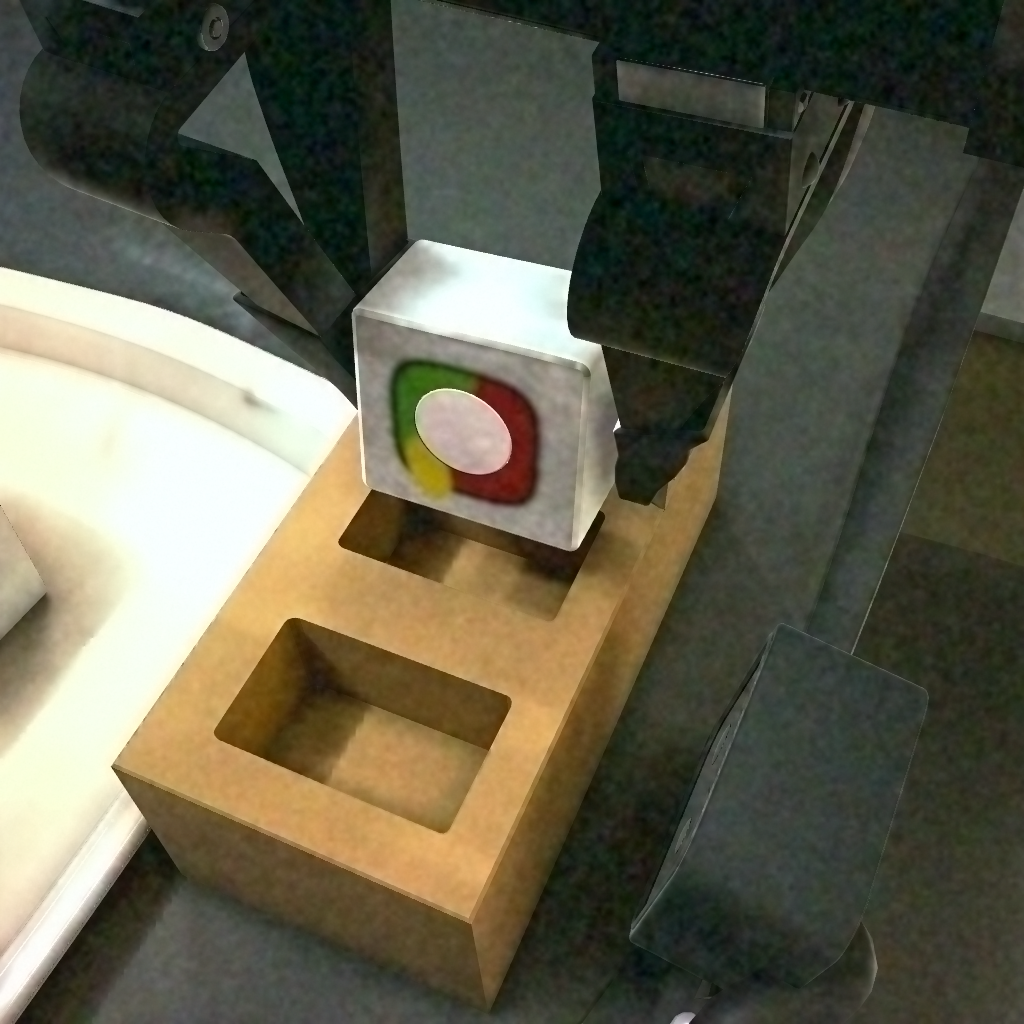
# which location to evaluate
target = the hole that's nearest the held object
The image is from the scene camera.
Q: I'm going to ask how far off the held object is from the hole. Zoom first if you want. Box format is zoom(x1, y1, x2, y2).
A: zoom(240, 170, 770, 700)
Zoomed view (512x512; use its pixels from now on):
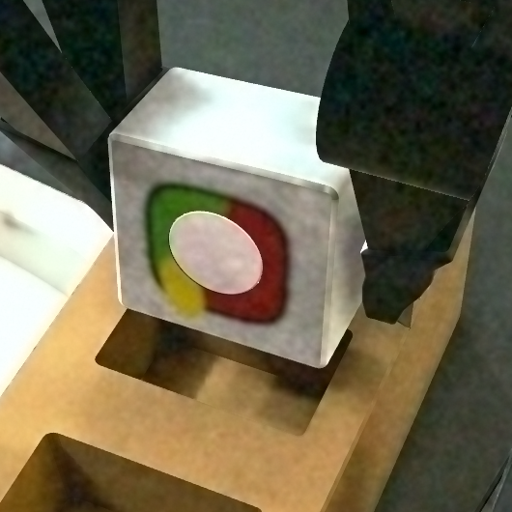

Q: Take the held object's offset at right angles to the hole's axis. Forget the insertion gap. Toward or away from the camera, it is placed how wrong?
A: Too far away from the camera

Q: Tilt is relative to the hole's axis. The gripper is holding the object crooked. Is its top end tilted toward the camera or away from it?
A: away

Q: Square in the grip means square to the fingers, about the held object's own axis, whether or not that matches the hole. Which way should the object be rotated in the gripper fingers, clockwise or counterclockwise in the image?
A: Clockwise

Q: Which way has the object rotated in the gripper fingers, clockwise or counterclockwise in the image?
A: Counterclockwise

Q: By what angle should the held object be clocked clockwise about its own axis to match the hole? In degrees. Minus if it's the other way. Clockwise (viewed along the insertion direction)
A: 1

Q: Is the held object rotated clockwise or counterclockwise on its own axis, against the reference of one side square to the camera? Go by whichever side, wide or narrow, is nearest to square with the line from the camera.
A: Clockwise

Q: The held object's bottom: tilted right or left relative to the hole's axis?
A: Left

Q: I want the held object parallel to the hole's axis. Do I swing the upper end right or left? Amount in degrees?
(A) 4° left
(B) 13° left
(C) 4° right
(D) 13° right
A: A
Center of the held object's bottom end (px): (244, 300)
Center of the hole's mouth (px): (224, 347)
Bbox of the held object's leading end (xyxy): [116, 236, 369, 373]
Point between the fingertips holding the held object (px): (272, 257)
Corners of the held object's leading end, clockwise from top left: (172, 236), (369, 293), (325, 373), (116, 308)
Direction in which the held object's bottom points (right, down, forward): [-0.02, 0.72, 0.69]
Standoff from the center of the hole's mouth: 11 mm
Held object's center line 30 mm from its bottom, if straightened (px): (233, 174)
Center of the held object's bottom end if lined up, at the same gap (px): (219, 306)
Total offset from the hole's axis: 4 mm
